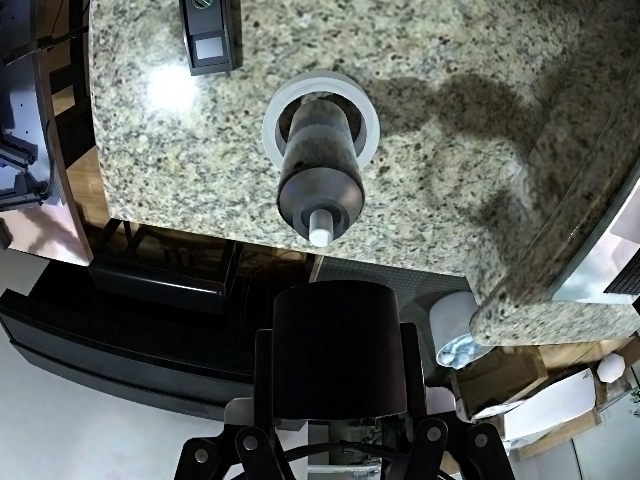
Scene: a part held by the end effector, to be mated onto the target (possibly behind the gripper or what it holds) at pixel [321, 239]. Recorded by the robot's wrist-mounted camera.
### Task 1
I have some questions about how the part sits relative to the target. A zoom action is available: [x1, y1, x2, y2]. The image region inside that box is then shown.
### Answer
[200, 170, 420, 390]
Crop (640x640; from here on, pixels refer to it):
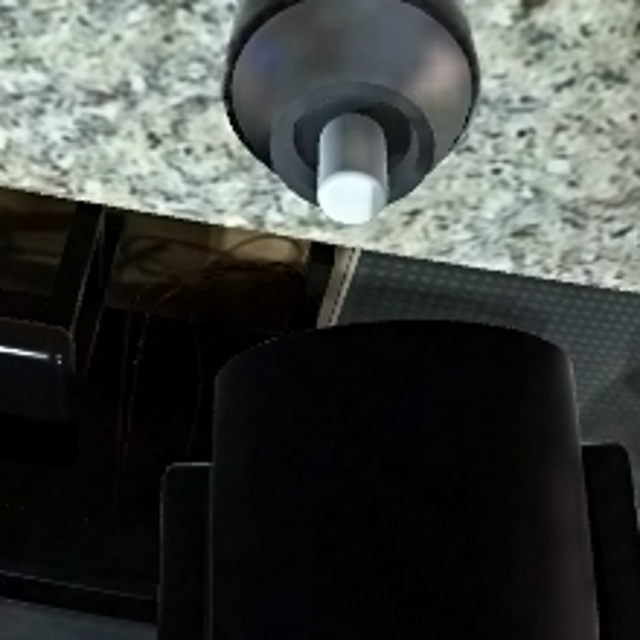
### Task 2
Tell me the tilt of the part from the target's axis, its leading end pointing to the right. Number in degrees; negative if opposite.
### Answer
0
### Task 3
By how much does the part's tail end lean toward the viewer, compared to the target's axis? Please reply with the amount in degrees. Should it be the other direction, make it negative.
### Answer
-19
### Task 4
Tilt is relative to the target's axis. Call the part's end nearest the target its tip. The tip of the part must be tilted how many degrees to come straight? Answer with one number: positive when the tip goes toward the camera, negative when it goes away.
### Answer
-19°
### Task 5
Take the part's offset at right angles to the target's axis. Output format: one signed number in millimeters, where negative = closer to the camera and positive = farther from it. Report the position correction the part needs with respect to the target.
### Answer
-3.9
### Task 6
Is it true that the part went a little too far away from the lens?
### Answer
Yes
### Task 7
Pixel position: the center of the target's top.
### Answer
x=353, y=201
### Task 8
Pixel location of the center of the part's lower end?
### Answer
x=393, y=385
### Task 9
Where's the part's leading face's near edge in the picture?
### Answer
x=396, y=318
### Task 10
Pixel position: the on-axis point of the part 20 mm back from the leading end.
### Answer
x=399, y=522
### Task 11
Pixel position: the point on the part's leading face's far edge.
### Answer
x=392, y=432
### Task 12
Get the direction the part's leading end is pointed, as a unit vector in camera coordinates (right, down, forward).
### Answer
[-0.02, -0.87, 0.49]
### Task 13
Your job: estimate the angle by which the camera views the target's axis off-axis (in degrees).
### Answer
41°
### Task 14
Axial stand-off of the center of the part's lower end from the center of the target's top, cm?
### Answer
3.61 cm
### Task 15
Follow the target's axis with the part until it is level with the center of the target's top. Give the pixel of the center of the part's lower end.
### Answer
x=385, y=217
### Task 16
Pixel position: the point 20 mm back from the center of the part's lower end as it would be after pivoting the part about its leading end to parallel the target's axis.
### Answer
x=399, y=506
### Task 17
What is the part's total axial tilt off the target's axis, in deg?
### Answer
19°
